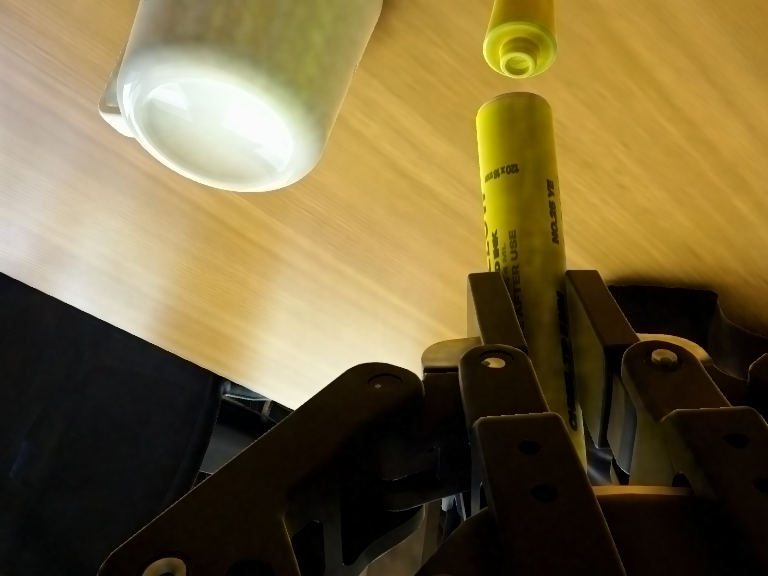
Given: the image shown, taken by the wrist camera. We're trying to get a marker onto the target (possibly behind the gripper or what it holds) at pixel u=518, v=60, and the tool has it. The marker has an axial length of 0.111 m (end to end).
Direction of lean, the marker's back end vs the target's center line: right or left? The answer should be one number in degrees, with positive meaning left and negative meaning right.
-9.1
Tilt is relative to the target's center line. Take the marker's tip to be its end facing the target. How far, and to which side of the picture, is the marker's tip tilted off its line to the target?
9.1° to the left
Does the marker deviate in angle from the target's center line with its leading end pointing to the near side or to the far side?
Near side
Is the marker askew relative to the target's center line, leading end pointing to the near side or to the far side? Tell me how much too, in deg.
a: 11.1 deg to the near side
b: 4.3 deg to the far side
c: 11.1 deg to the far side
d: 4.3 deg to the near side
a
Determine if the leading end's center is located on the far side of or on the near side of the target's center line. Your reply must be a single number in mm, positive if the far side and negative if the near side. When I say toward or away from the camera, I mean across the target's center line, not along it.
1.9
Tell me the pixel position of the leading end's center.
(513, 111)
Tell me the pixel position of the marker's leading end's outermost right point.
(551, 108)
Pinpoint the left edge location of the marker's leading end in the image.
(475, 114)
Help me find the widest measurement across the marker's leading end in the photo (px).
76
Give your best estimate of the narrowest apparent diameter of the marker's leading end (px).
40
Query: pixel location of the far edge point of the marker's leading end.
(510, 131)
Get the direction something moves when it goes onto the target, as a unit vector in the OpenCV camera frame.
[0.16, -0.85, 0.50]
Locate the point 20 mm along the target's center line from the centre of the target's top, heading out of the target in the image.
(512, 120)
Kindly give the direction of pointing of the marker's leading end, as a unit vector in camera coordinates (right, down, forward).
[-0.02, -0.94, 0.35]
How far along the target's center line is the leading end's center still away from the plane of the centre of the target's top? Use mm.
15.3 mm
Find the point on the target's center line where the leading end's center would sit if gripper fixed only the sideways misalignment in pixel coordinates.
(514, 105)
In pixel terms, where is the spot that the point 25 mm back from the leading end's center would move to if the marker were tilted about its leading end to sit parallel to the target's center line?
(505, 192)
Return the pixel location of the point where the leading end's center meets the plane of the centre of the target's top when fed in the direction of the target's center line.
(518, 66)
